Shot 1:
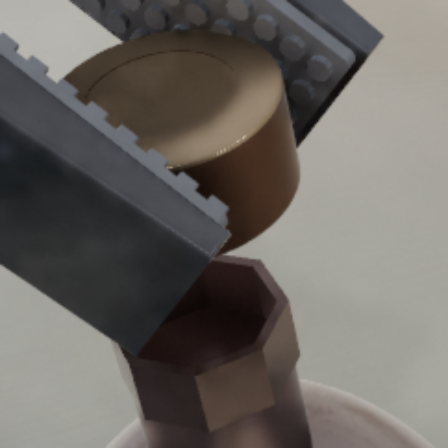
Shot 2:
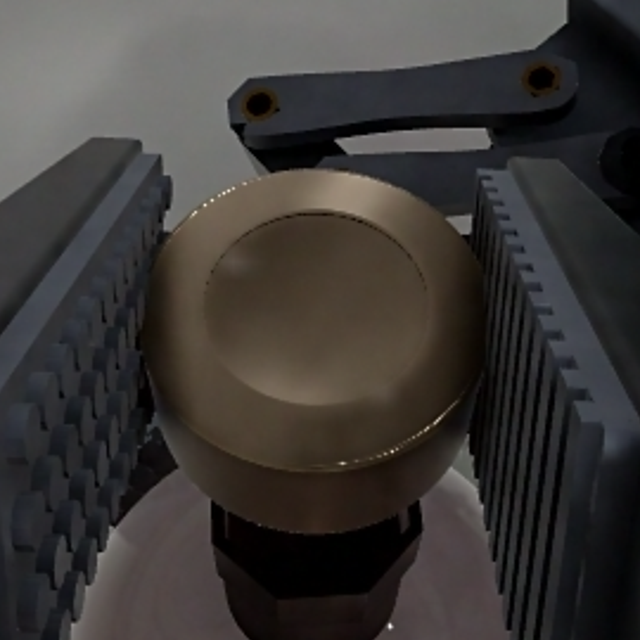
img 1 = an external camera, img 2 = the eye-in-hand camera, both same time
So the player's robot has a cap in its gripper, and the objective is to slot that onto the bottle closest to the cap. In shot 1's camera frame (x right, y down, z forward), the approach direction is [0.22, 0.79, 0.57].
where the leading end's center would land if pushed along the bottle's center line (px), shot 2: (312, 475)
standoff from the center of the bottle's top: 20.1 mm
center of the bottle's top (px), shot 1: (196, 311)
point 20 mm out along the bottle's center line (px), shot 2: (320, 410)
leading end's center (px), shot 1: (182, 191)
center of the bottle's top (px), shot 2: (316, 495)
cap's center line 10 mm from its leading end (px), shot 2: (316, 332)
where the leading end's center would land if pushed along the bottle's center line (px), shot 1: (213, 312)
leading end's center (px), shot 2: (315, 387)

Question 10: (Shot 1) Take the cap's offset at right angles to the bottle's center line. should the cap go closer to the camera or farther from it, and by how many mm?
farther from the camera, 1.1 mm

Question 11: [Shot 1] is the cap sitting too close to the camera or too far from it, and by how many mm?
too close to the camera, 1.1 mm
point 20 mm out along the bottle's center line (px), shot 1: (165, 191)

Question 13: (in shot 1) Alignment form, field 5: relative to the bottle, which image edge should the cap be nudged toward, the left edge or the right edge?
Left edge

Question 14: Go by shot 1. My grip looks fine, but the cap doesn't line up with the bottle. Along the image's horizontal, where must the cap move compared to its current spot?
To the left of it.

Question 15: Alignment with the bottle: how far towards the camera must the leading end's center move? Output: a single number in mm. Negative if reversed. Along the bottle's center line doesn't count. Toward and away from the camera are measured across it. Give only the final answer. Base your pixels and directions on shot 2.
2.3
